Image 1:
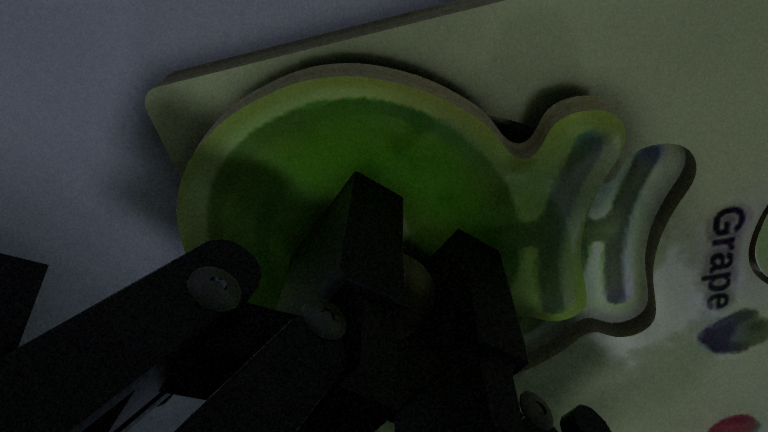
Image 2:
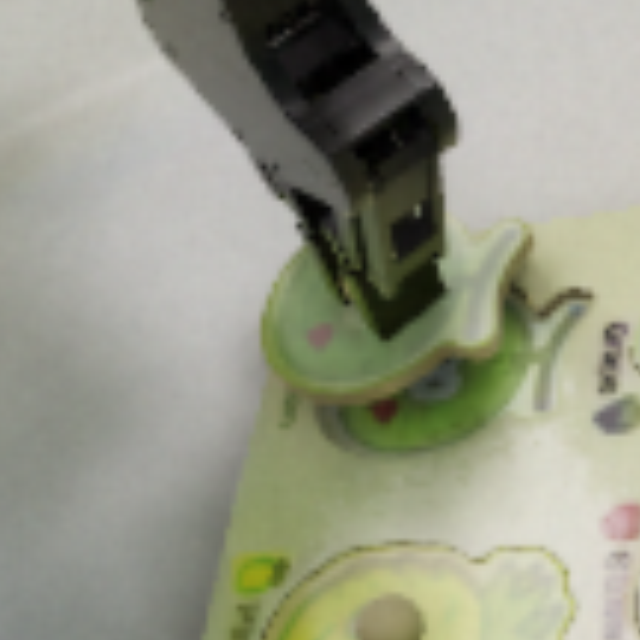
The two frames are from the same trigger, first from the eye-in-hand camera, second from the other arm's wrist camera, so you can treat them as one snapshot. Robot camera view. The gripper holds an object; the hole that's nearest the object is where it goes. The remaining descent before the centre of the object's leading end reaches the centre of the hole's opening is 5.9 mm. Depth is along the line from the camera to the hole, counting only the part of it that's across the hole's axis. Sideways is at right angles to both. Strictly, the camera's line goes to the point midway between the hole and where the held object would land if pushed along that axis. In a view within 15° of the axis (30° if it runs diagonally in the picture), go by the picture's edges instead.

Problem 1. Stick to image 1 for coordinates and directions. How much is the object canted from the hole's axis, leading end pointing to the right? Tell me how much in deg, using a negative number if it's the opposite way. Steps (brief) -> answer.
Leading end at x=403, y=229
10 mm back along its center line: x=403, y=277
If it were straight, that would be at x=402, y=271
The difference has a component of 0.4 px to the right
At about 7.6 px/mm, that's 0.4 / 7.6 = 0.1 mm
Its back end leans asin(0.1 / 10) = 1° that way, so its leading end points to the left
=> -1
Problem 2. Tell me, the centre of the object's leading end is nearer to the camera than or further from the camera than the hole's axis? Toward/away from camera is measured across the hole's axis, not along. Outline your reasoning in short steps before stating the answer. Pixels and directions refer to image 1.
Image 1: leading end at x=403, y=229, hole at x=495, y=264
Image 2: leading end at x=400, y=299, hole at x=453, y=356
Let g be the gap along the axis, d the offset away from image 1's camera, and s the offset to the right in image 1
s ≈ -13.5 mm
In image 1 it looks -7.5 mm out along the axis: 0.62 g + 0.78 d + 0.09 s = -7.5
In image 2 it looks 15.9 mm out along the axis: 0.77 g - 0.56 d - 0.31 s = 15.9
Solving: g = 5.9 mm, d = -12.8 mm
=> nearer
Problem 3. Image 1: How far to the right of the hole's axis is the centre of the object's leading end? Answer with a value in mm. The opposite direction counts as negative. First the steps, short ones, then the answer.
Leading end at x=403, y=229, hole at x=495, y=264
Gap along the axis ≈ 5.9 mm
Pushed straight in, it lands at x=404, y=207
Its miss has a component of 85.1 px to the left
Scale that way ≈ 6.29 px/mm
Offset = 85.1 / 6.29 = 13.5 mm
=> -13.5
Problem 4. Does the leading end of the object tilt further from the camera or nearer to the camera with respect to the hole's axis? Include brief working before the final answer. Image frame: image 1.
Leading end at x=403, y=229
10 mm back along its center line: x=403, y=277
If it were straight, that would be at x=402, y=271
The difference has a component of 5.8 px further from the camera
At about 6.05 px/mm, that's 5.8 / 6.05 = 1.0 mm
Its back end leans asin(1.0 / 10) = 6° that way, so its leading end points nearer to the camera
=> nearer
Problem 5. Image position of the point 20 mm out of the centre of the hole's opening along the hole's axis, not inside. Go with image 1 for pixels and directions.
x=515, y=355
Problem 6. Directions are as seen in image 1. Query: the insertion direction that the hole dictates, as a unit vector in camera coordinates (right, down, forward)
[0.04, -0.54, 0.84]
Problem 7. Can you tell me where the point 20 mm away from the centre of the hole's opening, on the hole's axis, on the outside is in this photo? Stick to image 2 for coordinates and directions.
x=424, y=287
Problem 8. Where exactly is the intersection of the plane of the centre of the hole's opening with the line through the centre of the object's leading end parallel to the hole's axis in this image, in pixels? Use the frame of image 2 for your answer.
x=409, y=319
